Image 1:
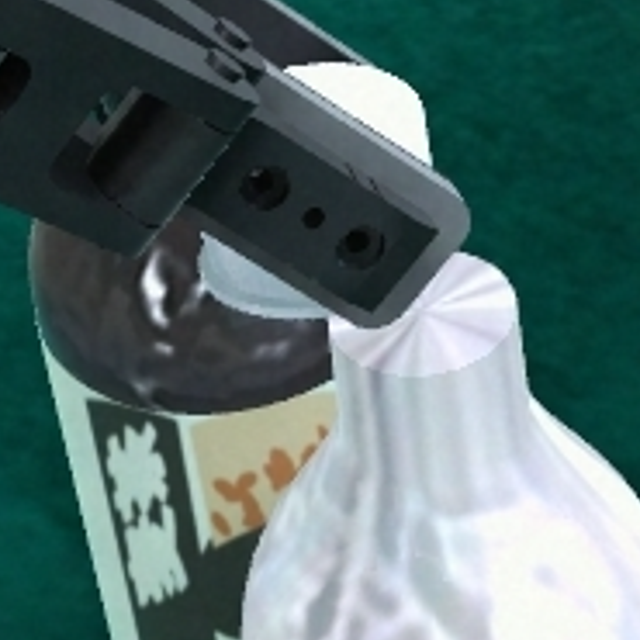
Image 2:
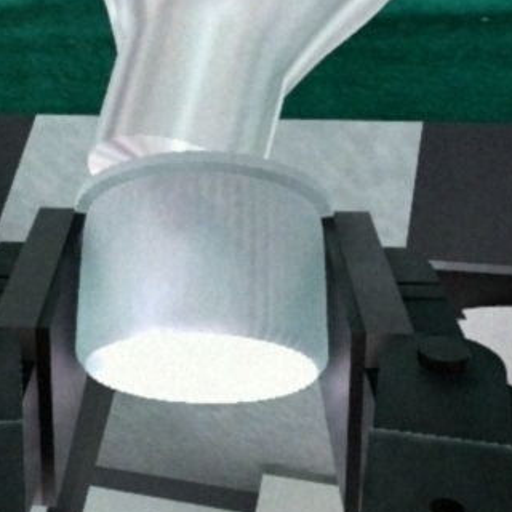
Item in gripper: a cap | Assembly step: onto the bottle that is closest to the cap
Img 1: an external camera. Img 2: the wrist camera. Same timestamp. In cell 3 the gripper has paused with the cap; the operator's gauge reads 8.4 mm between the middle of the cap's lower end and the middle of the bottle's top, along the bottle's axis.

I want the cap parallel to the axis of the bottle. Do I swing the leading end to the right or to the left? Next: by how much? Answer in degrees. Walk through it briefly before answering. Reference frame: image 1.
Leading end at (324, 254)
10 mm back along its center line: (315, 190)
If it were straight, that would be at (317, 198)
The difference has a component of 1.3 px to the left
At about 7.38 px/mm, that's 1.3 / 7.38 = 0.2 mm
Its rear end leans asin(0.2 / 10) = 1° that way, so its leading end points to the right
Answer: 1° left

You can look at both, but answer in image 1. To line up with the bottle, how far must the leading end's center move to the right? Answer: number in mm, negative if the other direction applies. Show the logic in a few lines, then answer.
Leading end at (324, 254), bottle at (421, 310)
Gap along the axis ≈ 8.4 mm
Pushed straight on, it lands at (330, 300)
Its miss has a component of 89.4 px to the left
Scale that way ≈ 7.24 px/mm
Offset = 89.4 / 7.24 = 12.3 mm
Answer: 12.3

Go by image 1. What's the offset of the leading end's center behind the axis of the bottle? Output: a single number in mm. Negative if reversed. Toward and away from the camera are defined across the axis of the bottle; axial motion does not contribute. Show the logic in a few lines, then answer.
Image 1: leading end at (324, 254), bottle at (421, 310)
Image 2: leading end at (203, 209), bottle at (171, 183)
Let g be the gap along the axis, d the offset away from image 1's camera, and s the offset to the right in image 1
s ≈ -12.3 mm
In image 1 it looks 9.0 mm out along the axis: 0.75 g + 0.66 d + 0.01 s = 9.0
In image 2 it looks 5.0 mm across the axis (right is positive): 1.0 d - 0.06 s = 5.0
Solving: g = 8.4 mm, d = 4.3 mm
Answer: 4.3

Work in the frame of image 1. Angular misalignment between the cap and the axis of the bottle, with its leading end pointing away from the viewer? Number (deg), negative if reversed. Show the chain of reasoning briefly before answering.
If it were straight, the cap would be seen about 50° from end-on
It's seen about 61° from end-on
Its rear end leans 61 - 50 = 11° away from the viewer, so its leading end points toward the viewer
Answer: -11
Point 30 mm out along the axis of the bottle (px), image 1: (403, 141)
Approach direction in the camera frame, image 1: [0.15, 0.74, 0.66]
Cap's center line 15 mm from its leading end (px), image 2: (201, 316)
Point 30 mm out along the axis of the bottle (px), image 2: (120, 378)
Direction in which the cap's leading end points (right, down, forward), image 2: [0.04, -0.85, 0.53]
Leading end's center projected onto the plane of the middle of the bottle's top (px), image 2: (216, 155)

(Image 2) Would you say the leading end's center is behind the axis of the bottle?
No

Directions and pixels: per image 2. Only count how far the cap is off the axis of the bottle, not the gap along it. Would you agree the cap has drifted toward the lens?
Yes
